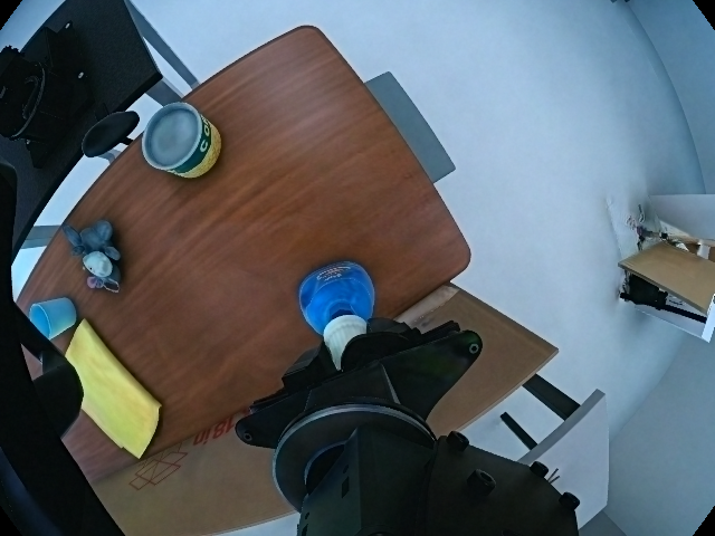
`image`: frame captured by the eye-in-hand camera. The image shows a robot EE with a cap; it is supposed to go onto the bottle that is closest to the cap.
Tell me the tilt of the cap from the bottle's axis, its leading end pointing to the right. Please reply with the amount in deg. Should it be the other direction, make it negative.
-4
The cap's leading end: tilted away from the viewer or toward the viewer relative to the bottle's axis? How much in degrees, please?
Toward, 25°
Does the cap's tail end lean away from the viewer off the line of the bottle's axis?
Yes
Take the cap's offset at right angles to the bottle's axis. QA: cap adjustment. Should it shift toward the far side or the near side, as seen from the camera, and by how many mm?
Far side, 3 mm
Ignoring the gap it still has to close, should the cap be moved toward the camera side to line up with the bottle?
No
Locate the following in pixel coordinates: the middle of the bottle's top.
(343, 321)
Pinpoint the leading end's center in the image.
(345, 330)
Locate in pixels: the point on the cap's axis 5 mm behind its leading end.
(347, 336)
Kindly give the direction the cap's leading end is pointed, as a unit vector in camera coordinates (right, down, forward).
[-0.25, -0.51, 0.82]
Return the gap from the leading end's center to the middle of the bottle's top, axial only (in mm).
26 mm
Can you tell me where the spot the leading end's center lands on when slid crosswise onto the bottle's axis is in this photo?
(346, 335)
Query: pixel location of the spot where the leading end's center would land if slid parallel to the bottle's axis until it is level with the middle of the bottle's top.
(342, 317)
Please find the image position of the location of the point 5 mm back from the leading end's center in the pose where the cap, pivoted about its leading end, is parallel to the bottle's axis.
(346, 333)
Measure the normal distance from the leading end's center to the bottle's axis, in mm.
3 mm
